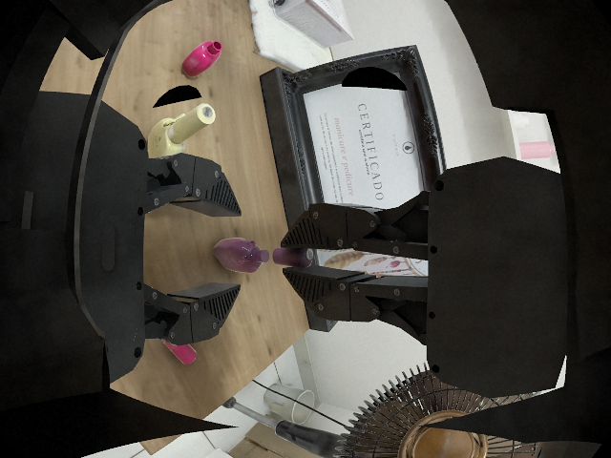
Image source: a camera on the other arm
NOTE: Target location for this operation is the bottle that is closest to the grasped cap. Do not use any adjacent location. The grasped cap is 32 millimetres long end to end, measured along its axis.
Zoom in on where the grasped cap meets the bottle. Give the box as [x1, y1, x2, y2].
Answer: [230, 200, 330, 300]
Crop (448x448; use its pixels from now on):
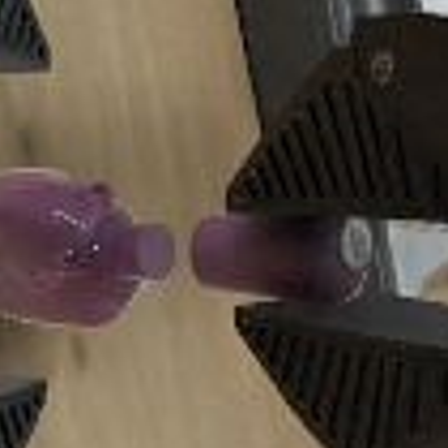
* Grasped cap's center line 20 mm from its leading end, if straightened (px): (299, 251)
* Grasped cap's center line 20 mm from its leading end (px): (294, 253)
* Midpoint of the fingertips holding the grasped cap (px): (296, 252)
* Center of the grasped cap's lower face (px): (215, 251)
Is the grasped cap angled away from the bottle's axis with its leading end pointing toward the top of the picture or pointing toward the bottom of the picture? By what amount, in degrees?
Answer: 1 degree up
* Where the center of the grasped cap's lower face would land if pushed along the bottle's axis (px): (158, 251)
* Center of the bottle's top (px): (157, 251)
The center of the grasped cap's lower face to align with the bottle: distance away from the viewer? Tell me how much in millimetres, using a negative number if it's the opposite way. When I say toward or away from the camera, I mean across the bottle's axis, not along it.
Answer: -0.2
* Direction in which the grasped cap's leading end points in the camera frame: [-0.79, 0.05, 0.62]
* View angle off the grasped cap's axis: 46 degrees
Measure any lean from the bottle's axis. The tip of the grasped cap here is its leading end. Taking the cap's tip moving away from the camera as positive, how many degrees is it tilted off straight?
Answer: 4°
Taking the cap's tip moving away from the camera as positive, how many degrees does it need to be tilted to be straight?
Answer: -4°
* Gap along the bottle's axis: 15.1 mm
